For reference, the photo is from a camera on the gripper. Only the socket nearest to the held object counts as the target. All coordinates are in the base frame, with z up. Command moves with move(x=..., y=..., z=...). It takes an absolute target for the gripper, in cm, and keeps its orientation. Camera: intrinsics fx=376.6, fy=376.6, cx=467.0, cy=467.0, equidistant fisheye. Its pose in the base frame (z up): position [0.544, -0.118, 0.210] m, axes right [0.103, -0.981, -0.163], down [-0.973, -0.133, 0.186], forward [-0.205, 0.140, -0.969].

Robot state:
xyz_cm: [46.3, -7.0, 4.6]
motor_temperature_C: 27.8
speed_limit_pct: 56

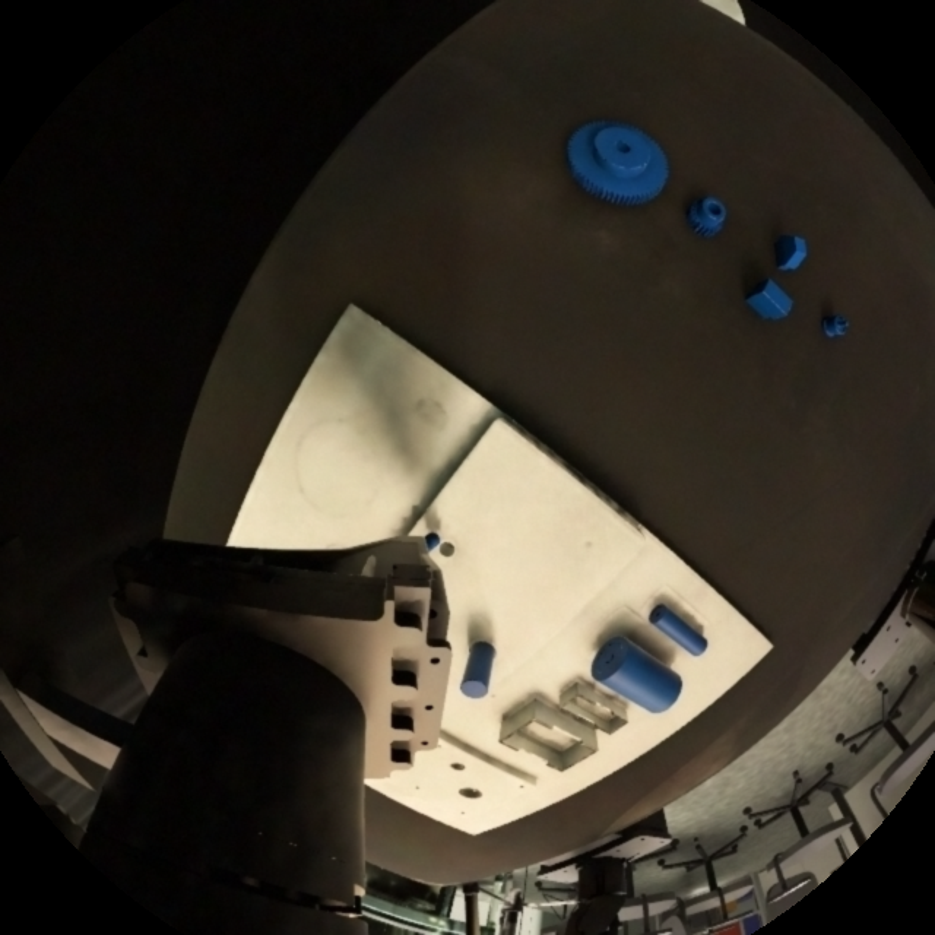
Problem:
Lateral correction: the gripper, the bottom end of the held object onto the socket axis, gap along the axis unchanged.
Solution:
move(x=45.5, y=-7.7, z=4.6)

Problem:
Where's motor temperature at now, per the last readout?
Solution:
27.8 C

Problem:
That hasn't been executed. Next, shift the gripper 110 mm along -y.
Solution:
move(x=46.3, y=-18.0, z=4.6)
